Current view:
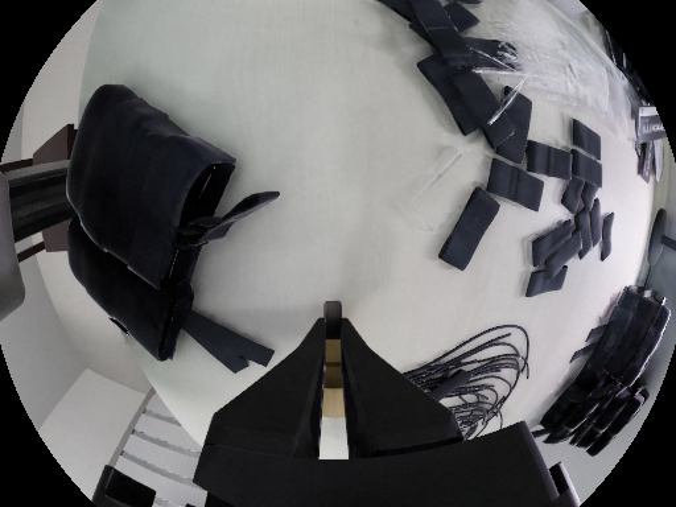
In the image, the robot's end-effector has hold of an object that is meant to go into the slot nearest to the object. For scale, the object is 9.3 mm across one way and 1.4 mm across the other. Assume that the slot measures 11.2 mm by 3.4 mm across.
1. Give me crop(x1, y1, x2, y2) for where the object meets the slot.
crop(260, 260, 400, 400)
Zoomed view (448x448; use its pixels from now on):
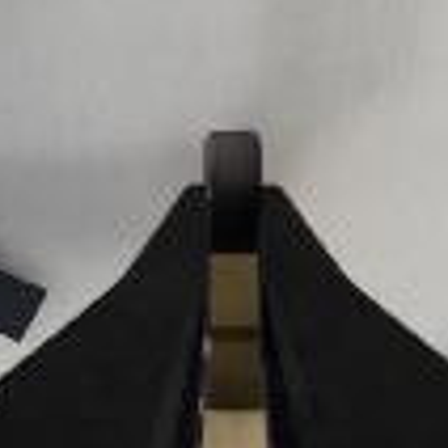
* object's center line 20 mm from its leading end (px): [230, 132]
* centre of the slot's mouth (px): [236, 333]
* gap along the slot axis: 16 mm
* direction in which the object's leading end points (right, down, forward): [0.01, 0.99, 0.14]
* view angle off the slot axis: 43°
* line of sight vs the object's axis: 61°
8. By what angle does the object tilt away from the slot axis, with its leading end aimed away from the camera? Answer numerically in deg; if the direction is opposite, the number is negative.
-12
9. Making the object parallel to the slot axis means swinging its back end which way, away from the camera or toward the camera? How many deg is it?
toward, 12°
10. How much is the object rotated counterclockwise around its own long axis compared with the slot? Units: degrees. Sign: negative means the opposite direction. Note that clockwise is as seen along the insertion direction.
-3
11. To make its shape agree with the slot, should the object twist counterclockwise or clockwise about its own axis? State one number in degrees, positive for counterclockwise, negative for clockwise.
3
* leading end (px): [233, 252]
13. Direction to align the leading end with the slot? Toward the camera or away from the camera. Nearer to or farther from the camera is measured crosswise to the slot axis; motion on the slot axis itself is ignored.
toward
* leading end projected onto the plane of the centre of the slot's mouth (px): [235, 321]
